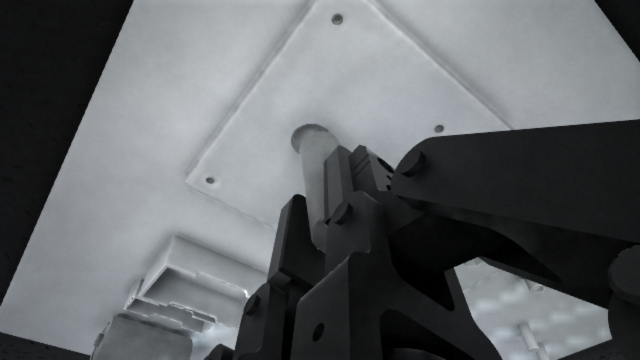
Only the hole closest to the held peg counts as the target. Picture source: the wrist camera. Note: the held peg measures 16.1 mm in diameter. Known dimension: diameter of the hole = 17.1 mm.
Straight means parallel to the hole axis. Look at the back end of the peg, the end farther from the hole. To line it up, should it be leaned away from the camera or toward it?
Away

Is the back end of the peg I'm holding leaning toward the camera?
Yes.

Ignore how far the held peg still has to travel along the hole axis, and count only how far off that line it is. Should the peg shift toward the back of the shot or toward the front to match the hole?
Toward the back

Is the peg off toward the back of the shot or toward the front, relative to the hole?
Toward the front
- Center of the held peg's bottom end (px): [320, 149]
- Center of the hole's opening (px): [311, 141]
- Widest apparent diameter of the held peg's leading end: 42 px
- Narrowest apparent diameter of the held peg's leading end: 36 px
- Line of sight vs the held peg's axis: 29°
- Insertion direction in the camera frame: [-0.01, -0.66, 0.75]
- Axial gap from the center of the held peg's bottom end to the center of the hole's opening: 13 mm
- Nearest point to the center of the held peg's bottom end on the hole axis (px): [311, 160]
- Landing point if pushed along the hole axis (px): [319, 131]
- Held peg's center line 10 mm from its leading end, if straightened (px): [320, 165]
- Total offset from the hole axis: 6 mm
